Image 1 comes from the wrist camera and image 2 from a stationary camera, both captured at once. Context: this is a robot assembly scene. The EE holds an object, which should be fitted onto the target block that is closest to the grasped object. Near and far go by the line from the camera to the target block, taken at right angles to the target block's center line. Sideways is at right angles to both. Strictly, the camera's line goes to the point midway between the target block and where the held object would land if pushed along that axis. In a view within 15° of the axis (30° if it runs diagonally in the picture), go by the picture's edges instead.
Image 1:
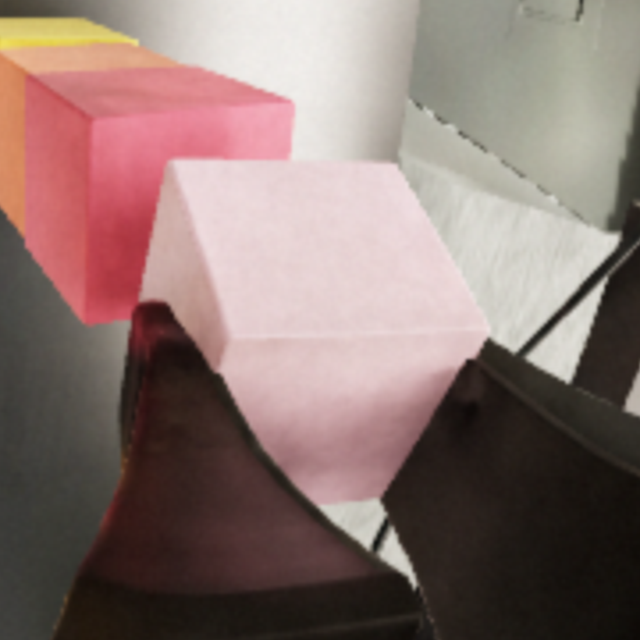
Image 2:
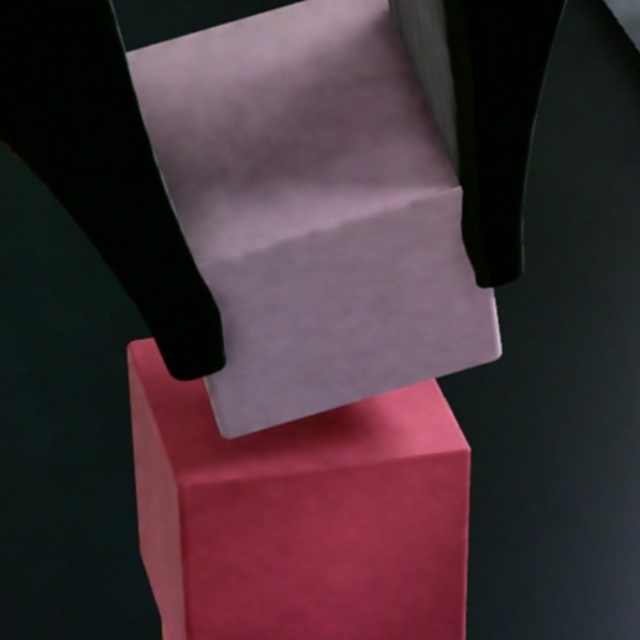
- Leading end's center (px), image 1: (259, 253)
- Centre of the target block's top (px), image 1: (193, 214)
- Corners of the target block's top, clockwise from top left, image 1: (90, 111), (299, 100), (276, 300), (81, 330)
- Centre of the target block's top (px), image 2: (292, 387)
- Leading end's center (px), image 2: (326, 293)
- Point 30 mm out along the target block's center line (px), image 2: (290, 179)
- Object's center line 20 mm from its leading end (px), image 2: (303, 189)
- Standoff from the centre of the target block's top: 14.2 mm
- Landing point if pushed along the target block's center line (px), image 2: (326, 390)
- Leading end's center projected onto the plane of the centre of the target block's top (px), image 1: (214, 220)
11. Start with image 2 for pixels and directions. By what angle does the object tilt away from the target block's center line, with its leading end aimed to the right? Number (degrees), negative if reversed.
8
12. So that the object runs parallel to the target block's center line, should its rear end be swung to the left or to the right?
Right
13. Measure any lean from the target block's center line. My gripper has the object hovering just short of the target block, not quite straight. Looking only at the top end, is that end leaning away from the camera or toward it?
Toward the camera.
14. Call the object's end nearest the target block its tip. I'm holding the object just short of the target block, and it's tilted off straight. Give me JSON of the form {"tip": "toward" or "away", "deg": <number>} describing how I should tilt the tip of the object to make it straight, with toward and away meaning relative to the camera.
{"tip": "toward", "deg": 21}
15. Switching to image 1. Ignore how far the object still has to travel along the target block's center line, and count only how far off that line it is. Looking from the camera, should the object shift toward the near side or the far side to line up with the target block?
Near side
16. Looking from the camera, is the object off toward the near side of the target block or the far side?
Far side
